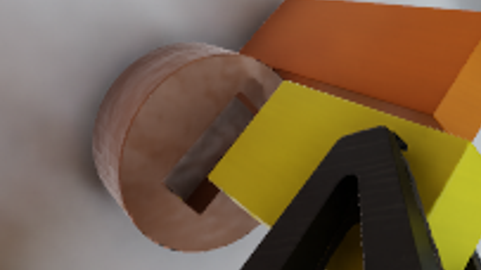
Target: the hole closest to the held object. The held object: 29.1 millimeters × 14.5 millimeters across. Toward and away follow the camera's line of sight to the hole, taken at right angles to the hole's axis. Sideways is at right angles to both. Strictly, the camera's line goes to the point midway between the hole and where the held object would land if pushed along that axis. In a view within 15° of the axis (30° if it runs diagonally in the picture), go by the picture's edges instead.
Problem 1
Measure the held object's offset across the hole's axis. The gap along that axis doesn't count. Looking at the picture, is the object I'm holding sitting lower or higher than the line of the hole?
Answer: higher

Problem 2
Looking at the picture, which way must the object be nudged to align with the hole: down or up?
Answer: Down
